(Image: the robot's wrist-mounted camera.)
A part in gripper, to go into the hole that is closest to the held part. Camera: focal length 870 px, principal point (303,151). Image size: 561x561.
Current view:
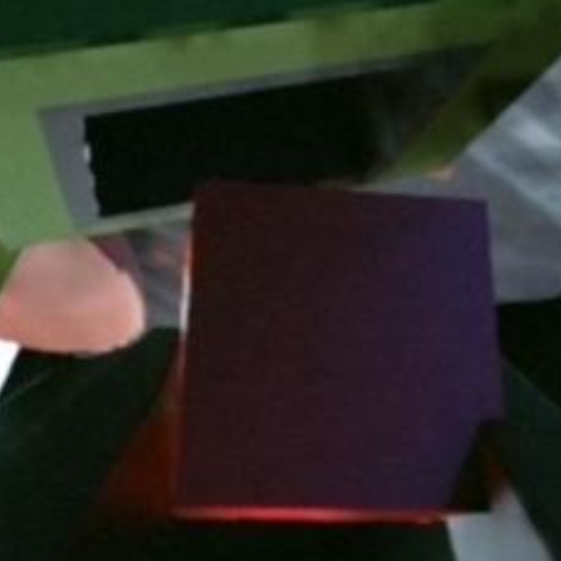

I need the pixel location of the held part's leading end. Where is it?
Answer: (318,236)
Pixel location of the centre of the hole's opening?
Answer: (254,150)
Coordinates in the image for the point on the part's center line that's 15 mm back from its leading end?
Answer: (317,367)
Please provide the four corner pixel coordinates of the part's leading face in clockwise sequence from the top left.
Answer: (195,177), (487,199), (408,278), (183,265)
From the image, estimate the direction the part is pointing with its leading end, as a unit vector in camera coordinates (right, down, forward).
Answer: [0.01, -0.91, 0.41]
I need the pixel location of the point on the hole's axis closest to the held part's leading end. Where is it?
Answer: (269,218)
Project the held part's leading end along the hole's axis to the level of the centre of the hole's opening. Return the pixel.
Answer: (304,177)
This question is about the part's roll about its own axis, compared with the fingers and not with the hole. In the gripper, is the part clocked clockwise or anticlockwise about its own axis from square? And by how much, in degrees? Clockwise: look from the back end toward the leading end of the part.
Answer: Clockwise, 10 degrees
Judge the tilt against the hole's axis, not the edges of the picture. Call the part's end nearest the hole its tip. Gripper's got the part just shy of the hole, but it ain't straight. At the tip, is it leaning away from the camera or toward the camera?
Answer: Away
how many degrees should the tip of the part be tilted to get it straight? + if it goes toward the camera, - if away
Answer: +8°
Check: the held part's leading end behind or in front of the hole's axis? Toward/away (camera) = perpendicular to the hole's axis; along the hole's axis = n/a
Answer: Behind
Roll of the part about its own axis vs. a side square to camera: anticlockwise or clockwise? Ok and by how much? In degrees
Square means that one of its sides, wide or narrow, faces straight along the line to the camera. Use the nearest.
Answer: Clockwise, 10 degrees
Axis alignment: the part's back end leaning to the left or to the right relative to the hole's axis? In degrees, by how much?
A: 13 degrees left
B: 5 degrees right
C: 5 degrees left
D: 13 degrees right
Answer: A
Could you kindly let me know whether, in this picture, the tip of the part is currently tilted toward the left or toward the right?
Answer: The tip is tilted toward the right.
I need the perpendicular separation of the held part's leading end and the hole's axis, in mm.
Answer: 15.7 mm
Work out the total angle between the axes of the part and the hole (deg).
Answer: 16 degrees
